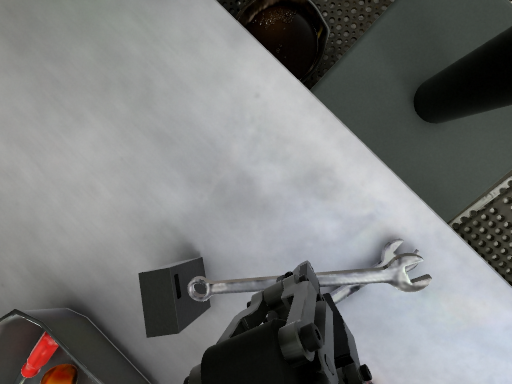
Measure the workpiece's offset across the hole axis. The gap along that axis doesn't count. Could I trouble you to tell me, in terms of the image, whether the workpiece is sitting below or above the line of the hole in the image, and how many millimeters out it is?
Below, 4.0 mm
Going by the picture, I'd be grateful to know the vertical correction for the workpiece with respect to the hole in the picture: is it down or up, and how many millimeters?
Up, 4.0 mm
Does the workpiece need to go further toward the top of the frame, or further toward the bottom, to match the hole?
Further toward the top
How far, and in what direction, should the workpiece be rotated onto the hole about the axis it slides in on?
18 degrees clockwise
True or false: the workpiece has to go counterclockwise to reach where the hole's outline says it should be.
False.
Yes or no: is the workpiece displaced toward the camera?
Yes
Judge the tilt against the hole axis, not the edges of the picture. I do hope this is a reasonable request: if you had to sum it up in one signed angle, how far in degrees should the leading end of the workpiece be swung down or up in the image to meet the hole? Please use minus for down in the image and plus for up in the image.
-5°
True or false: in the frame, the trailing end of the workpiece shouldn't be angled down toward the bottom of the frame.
True
